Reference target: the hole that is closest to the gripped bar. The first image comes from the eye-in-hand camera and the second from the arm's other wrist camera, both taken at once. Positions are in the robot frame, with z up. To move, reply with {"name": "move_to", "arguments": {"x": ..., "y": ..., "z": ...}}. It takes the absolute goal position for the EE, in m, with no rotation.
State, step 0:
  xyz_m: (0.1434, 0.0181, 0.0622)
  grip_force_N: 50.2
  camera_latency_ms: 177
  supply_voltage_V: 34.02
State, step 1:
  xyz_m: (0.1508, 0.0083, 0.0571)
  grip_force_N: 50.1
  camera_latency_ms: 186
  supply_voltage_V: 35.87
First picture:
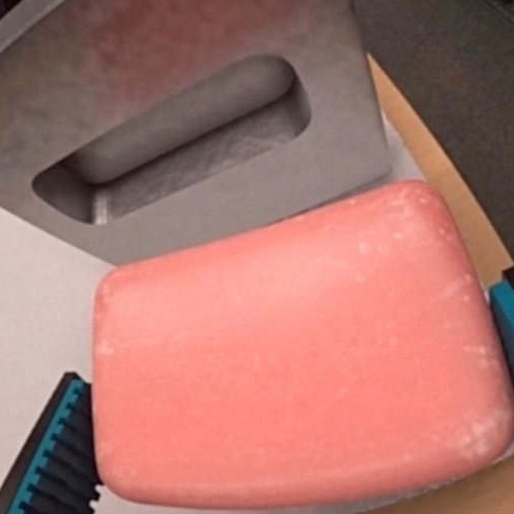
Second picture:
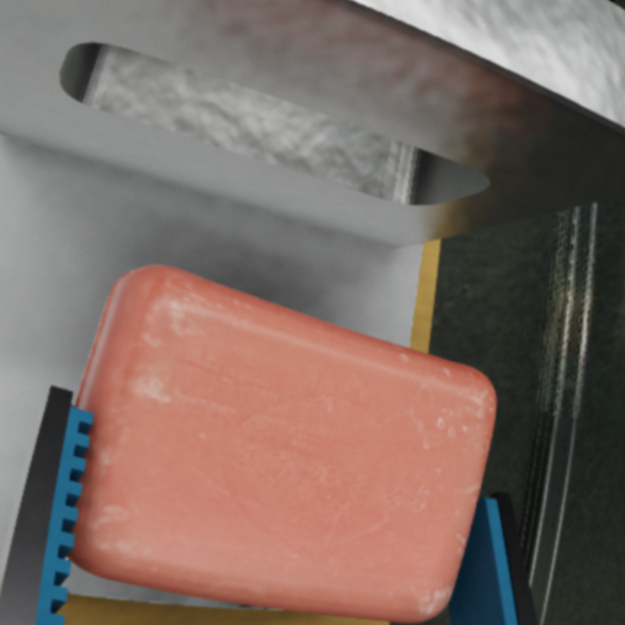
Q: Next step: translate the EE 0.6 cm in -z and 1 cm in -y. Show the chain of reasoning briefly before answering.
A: Now at (0.1508, 0.0083, 0.0571)
Move by (0.0000, -0.0100, -0.0060)
x: 0.1508 + 0.0000 = 0.1508
y: 0.0083 - 0.0100 = -0.0017
z: 0.0571 - 0.0060 = 0.0511
Final answer: {"name": "move_to", "arguments": {"x": 0.1508, "y": -0.0017, "z": 0.0511}}
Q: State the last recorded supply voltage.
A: 35.87 V
